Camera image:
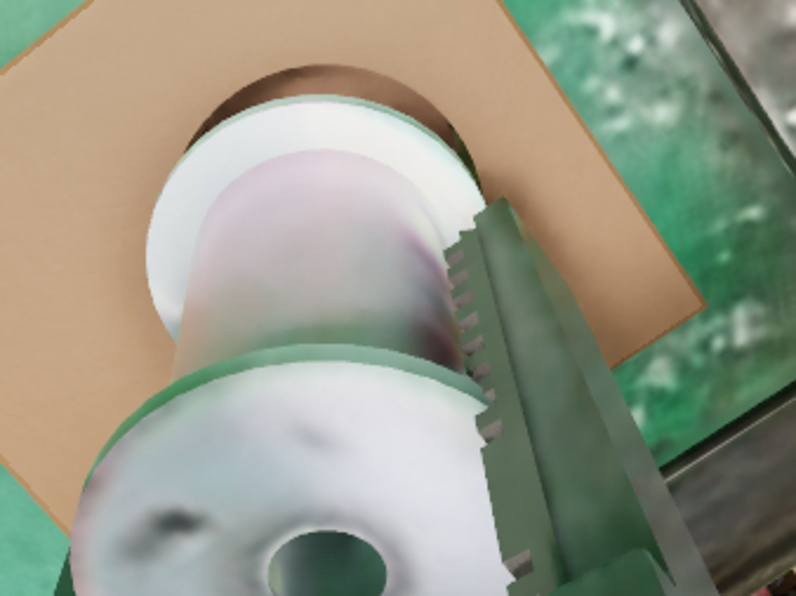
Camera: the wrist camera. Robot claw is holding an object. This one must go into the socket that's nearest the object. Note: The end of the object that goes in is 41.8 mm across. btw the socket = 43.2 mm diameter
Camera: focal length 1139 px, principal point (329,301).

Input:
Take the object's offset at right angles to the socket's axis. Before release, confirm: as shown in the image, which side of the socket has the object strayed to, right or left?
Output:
Left
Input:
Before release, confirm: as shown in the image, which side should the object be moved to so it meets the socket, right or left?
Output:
Right
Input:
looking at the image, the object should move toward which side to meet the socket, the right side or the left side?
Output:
the right side
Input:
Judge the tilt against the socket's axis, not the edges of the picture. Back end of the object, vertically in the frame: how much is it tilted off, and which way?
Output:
13°, down
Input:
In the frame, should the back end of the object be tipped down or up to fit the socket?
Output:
up
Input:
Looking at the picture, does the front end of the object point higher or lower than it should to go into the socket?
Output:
higher
